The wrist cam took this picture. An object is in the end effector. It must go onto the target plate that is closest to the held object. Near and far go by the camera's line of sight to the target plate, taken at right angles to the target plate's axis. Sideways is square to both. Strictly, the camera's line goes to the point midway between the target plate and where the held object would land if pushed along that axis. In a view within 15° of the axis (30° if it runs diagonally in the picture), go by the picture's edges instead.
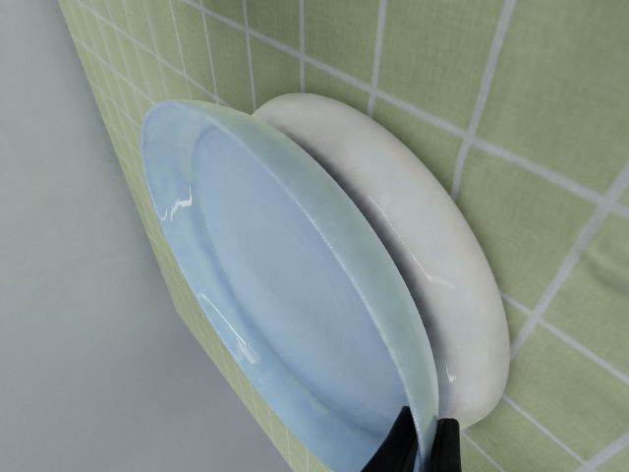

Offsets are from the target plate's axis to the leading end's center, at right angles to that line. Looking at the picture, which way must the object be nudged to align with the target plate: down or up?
Down
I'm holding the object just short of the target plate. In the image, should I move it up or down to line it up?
down
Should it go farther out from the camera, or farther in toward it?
Farther out from the camera, 12 mm.
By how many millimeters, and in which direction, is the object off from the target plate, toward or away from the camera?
12 mm toward the camera
